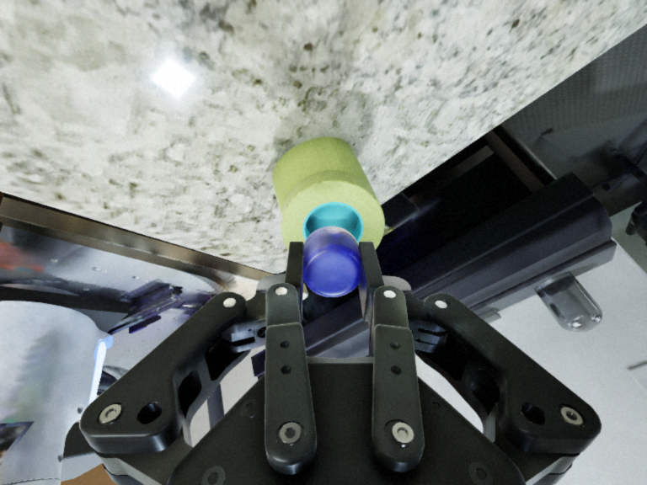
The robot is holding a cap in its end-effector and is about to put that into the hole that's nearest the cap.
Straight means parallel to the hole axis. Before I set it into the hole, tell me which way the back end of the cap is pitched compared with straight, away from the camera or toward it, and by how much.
Toward the camera by 6.2°
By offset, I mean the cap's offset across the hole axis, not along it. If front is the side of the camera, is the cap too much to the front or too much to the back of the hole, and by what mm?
Too much to the front, 3.4 mm.
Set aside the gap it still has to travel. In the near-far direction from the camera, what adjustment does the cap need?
Move it farther from the camera.
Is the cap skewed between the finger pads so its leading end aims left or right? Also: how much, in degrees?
1.0° left
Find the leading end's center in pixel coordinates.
[330, 251]
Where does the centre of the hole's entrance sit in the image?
[333, 229]
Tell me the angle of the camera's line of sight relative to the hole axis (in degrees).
30.4
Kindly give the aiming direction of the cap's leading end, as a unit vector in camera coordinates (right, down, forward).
[-0.03, -0.44, 0.90]
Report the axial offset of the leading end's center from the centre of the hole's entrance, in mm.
29.0
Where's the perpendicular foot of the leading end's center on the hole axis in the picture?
[336, 256]
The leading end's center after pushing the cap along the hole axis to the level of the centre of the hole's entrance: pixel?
[327, 225]
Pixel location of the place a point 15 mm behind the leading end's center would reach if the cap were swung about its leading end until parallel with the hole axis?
[332, 268]
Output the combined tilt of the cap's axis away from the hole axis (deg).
6.2
